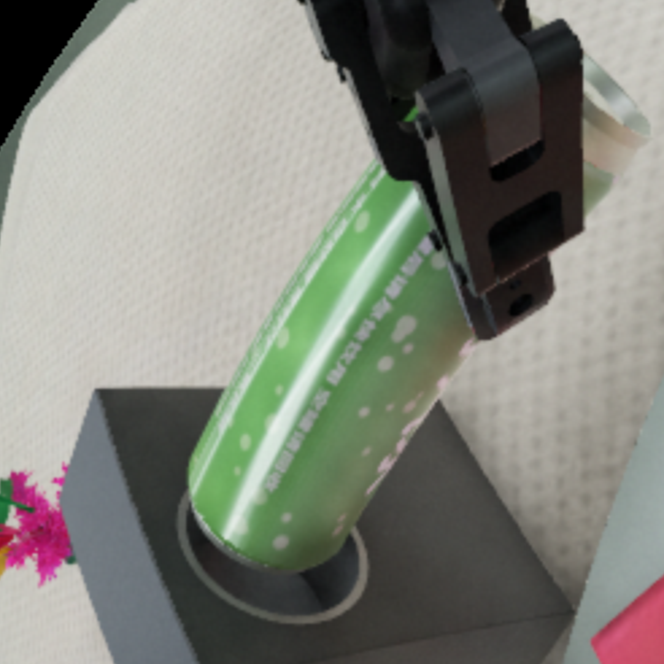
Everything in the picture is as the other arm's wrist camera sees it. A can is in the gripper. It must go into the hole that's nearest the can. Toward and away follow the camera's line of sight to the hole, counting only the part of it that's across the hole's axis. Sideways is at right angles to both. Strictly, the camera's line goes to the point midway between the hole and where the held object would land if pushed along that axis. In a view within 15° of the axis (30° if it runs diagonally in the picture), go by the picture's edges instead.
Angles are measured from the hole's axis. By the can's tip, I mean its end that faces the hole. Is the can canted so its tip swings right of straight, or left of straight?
Left

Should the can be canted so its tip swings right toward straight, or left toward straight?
Right

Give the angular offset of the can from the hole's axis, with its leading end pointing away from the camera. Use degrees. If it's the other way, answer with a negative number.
-2

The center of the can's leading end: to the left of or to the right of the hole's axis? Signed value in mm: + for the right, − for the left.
-7.8

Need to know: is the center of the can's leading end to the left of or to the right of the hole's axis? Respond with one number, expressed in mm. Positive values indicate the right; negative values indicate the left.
-7.8
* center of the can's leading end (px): (259, 515)
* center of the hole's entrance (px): (275, 539)
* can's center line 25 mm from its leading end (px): (298, 444)
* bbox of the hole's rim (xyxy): [186, 470, 360, 615]
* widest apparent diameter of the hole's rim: 185 px
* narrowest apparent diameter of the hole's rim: 131 px
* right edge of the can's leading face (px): (325, 552)
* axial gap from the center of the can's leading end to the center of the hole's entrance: 2.3 mm
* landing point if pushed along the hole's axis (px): (256, 521)
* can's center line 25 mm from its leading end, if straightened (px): (293, 442)
